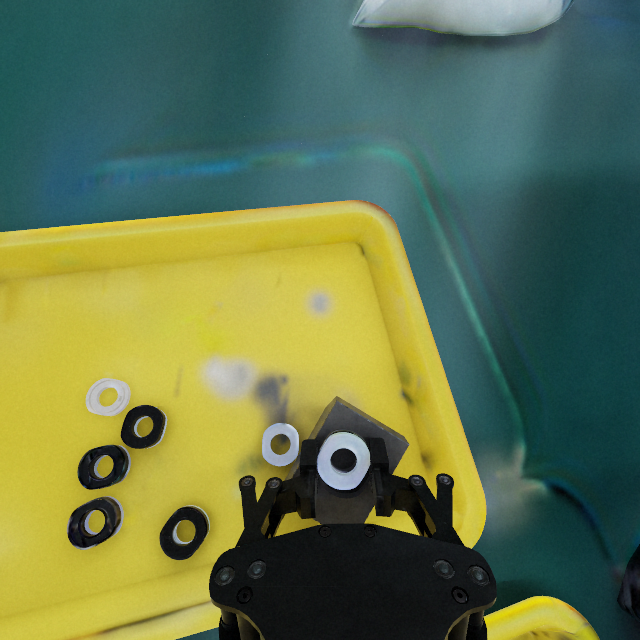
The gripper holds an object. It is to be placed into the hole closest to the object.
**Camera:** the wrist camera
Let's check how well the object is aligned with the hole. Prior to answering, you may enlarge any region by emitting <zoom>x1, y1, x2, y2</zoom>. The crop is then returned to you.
<zoom>250, 370, 420, 540</zoom>
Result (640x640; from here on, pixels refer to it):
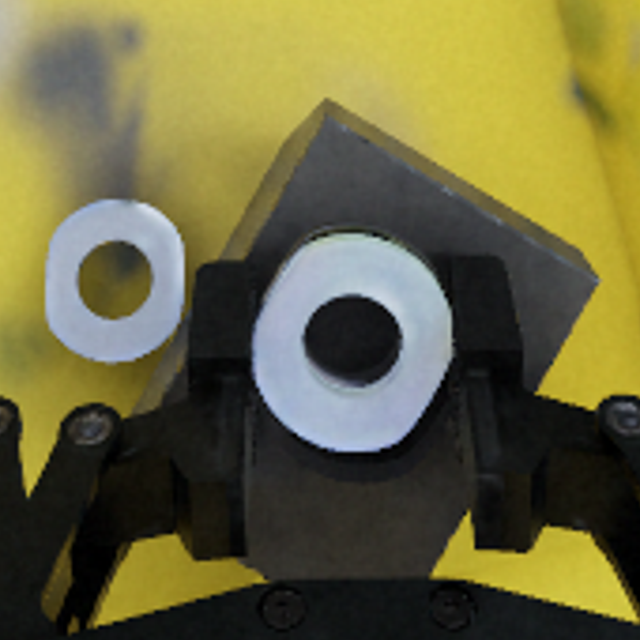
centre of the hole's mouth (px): (359, 372)
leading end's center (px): (350, 321)
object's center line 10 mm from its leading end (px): (352, 347)
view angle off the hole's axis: 20.1 deg
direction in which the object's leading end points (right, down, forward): [0.04, 0.05, 1.00]
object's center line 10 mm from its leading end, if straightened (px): (351, 346)
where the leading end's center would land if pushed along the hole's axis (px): (350, 311)
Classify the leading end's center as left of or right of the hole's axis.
left
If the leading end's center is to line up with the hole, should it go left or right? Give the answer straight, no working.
right
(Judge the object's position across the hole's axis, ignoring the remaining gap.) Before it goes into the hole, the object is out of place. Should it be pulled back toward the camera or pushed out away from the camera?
Pushed out
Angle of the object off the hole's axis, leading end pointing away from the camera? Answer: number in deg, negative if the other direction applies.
-0.5
